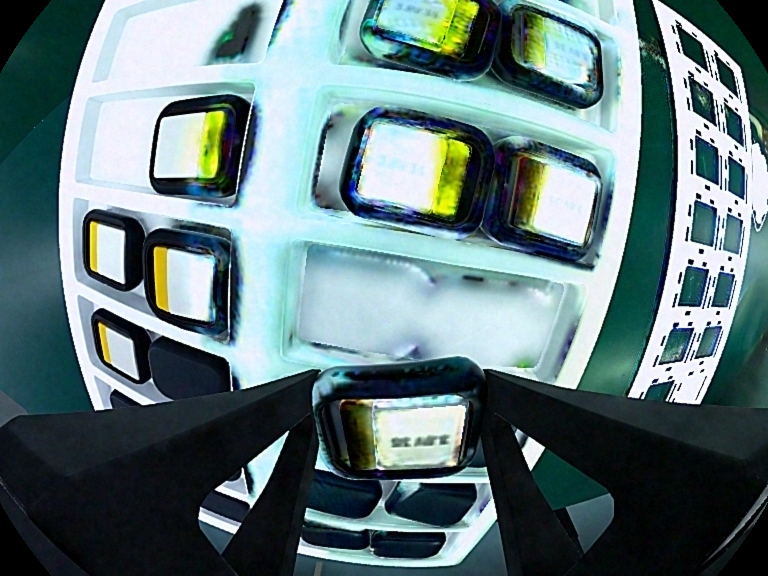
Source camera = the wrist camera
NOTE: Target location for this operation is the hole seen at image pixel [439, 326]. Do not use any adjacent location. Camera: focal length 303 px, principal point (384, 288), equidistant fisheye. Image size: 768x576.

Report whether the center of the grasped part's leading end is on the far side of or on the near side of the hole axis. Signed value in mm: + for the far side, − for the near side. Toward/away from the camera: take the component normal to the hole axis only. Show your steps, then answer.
Leading end at (397, 409), hole at (439, 326)
Gap along the axis ≈ 26.9 mm
Pushed straight in, it lands at (396, 365)
Its miss has a component of 31.7 px to the far side
Scale that way ≈ 2.37 px/mm
Offset = 31.7 / 2.37 = 13.4 mm
Answer: +13.4
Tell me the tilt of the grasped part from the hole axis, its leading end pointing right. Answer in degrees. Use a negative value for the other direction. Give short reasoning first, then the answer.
Leading end at (397, 409)
10 mm back along its center line: (397, 431)
If it were straight, that would be at (397, 431)
The difference has a component of 0.4 px right
At about 3.57 px/mm, that's 0.4 / 3.57 = 0.1 mm
Its tail end leans asin(0.1 / 10) = 1° that way, so its leading end points left
Answer: -1
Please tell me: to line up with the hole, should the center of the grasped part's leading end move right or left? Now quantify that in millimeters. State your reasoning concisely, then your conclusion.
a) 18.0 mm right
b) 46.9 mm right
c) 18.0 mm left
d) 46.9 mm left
Leading end at (397, 409), hole at (439, 326)
Gap along the axis ≈ 26.9 mm
Pushed straight in, it lands at (396, 365)
Its miss has a component of 48.3 px left
Scale that way ≈ 2.69 px/mm
Offset = 48.3 / 2.69 = 18.0 mm
Answer: a
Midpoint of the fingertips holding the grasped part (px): (401, 390)
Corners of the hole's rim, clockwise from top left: (285, 236), (589, 286), (551, 391), (281, 360)
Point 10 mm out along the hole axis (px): (443, 338)
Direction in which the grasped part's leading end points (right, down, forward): [0.02, -0.28, 0.96]
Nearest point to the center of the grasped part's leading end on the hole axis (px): (452, 364)
